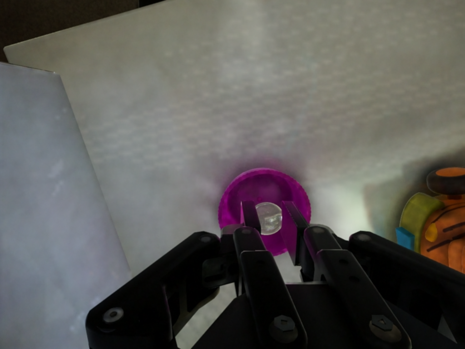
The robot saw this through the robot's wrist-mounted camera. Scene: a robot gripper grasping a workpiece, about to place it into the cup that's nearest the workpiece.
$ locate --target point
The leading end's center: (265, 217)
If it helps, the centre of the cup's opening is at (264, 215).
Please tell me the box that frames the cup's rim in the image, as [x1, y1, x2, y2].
[221, 174, 307, 254]
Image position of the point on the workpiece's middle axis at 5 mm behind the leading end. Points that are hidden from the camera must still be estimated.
(267, 220)
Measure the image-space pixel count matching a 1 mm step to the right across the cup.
1.6
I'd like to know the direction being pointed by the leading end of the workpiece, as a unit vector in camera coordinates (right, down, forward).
[-0.04, -0.28, 0.96]
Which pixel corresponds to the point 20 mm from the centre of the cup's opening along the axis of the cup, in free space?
(269, 229)
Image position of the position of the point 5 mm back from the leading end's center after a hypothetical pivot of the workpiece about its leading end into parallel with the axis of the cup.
(266, 220)
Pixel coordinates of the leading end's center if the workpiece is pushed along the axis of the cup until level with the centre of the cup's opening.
(265, 215)
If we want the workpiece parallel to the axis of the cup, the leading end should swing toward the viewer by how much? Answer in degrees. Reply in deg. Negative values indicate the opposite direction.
-3
